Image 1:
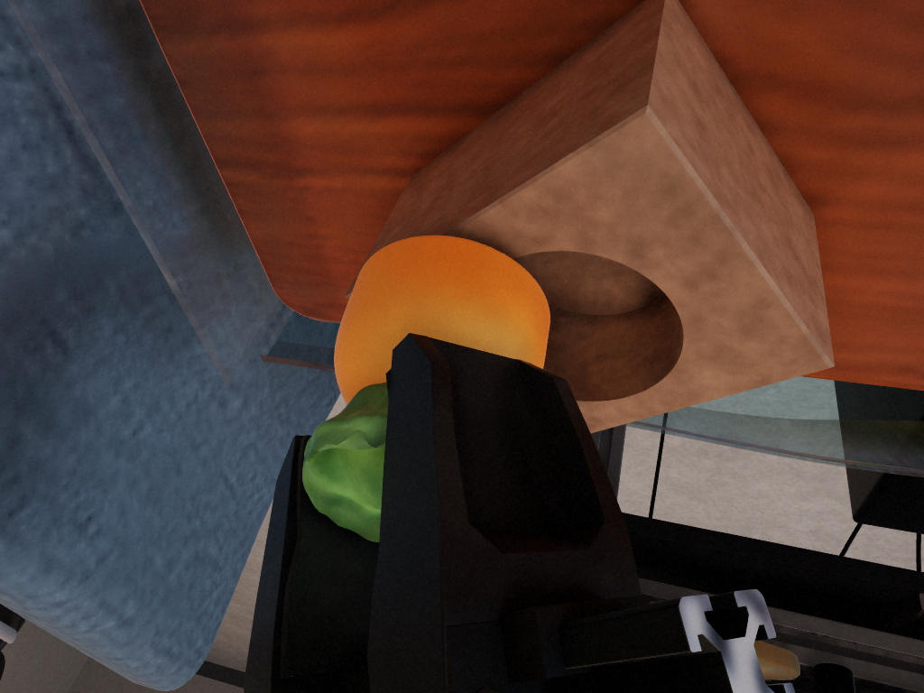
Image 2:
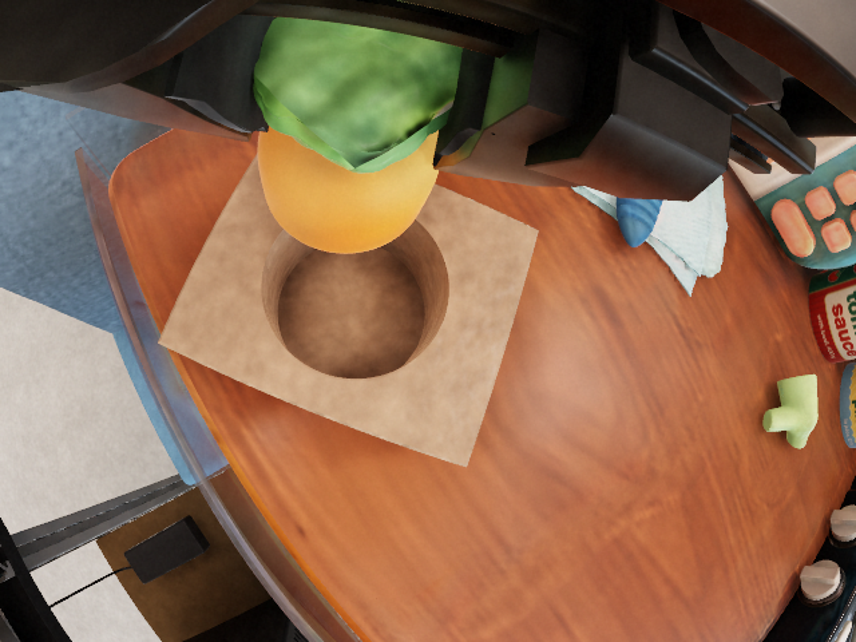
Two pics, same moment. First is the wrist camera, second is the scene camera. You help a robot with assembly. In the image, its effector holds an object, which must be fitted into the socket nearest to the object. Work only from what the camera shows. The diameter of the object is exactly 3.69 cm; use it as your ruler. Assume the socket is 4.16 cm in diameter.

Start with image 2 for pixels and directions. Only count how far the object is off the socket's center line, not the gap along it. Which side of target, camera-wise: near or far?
Far.
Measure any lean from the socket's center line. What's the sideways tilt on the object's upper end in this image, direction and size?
Right, 2.0°
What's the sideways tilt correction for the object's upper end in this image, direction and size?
Left, 2.0°
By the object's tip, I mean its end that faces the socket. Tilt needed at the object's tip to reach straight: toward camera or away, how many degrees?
Toward, 4.7°
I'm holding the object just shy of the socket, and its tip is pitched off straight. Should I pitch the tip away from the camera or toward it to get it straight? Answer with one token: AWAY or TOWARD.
TOWARD
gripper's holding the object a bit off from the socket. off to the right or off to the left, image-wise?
to the left
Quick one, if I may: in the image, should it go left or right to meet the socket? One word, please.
right
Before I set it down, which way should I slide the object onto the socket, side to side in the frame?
Right
